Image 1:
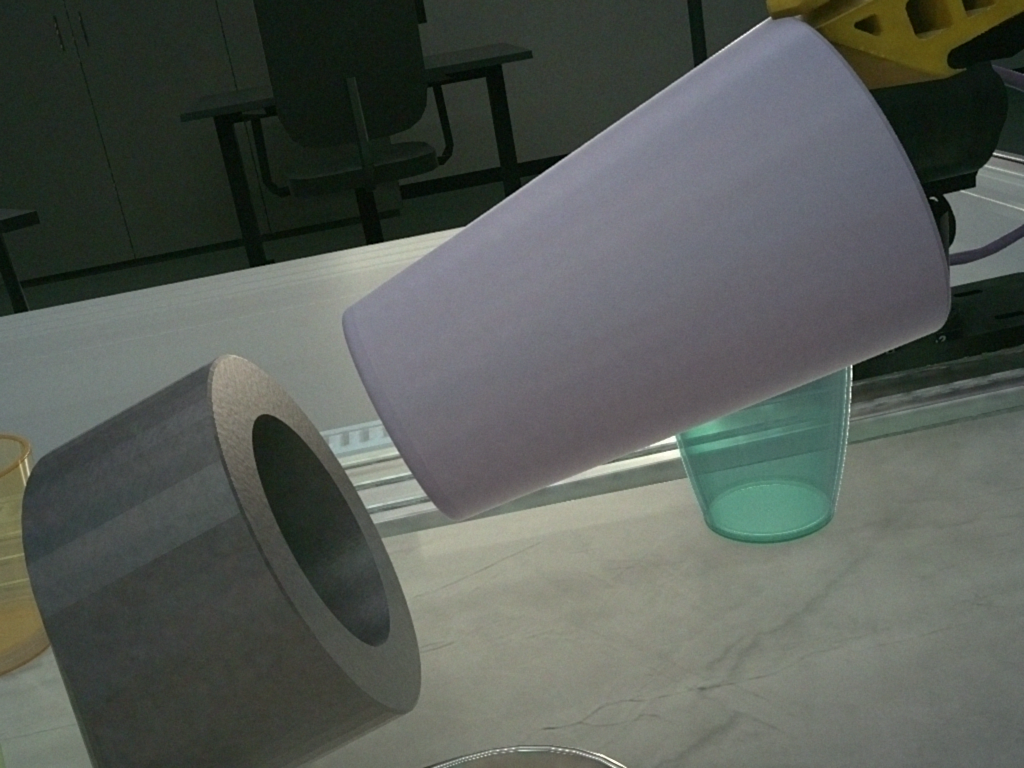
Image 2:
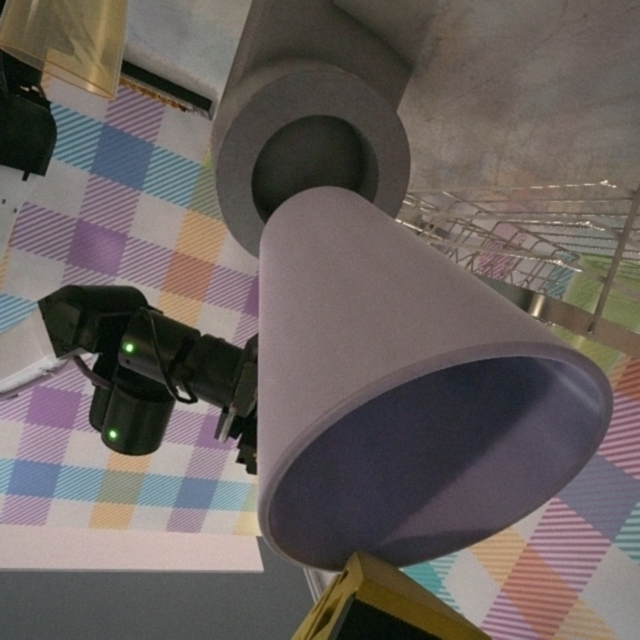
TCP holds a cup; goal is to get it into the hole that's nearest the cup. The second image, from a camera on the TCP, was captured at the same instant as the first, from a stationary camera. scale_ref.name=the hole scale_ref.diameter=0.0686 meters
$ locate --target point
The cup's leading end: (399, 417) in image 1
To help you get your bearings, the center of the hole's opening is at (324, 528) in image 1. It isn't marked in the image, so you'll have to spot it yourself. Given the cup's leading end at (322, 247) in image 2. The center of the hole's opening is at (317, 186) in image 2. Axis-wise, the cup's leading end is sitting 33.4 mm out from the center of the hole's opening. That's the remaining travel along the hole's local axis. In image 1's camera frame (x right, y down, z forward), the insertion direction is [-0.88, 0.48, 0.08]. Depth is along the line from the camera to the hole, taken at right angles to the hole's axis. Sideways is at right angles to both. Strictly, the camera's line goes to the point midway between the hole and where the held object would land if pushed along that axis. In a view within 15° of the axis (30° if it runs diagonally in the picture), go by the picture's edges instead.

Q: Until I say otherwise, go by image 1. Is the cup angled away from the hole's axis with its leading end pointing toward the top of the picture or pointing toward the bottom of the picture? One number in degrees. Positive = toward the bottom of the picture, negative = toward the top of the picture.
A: 0
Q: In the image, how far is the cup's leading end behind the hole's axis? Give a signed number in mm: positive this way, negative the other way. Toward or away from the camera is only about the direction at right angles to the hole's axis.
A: -9.5
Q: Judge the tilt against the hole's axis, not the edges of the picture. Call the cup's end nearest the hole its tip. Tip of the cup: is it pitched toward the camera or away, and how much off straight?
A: Toward, 2°
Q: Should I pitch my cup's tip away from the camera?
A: Yes.
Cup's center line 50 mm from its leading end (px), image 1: (572, 324)
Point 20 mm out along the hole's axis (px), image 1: (389, 492)
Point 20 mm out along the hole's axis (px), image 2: (326, 200)
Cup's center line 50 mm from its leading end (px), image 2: (350, 304)
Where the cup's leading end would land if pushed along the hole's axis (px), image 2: (307, 218)
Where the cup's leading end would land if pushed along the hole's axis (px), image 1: (286, 479)
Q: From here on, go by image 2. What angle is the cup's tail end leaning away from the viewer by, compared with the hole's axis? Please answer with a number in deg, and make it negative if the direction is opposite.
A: -2
